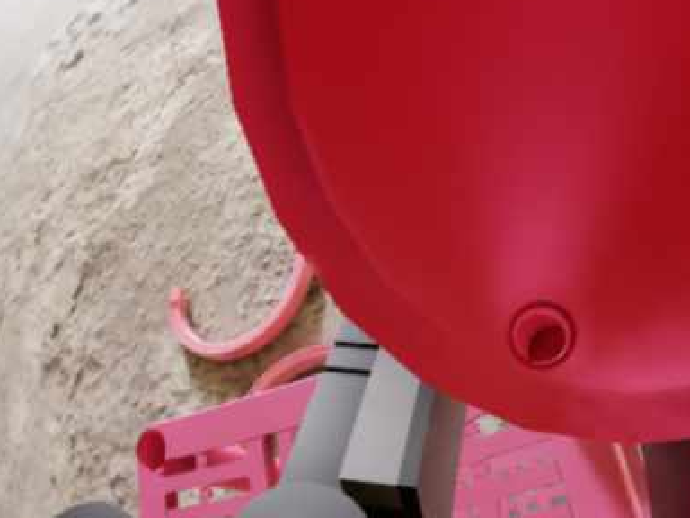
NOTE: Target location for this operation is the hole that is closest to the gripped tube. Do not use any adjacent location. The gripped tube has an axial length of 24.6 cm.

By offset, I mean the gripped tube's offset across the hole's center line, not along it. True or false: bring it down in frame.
False
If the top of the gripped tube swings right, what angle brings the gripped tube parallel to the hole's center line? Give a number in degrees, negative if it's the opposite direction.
-13.4
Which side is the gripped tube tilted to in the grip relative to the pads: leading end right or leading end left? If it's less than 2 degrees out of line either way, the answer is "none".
none
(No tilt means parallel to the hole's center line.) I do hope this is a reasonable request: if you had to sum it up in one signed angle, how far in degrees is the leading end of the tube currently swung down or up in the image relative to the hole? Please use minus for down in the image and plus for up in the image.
+14.3°
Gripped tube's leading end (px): [540, 338]
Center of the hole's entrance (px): [541, 334]
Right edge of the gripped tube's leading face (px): [565, 337]
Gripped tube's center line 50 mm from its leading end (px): [543, 330]
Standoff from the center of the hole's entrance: 7 mm
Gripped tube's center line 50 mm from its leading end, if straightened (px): [500, 287]
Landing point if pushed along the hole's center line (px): [544, 344]
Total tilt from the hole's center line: 19.8 degrees
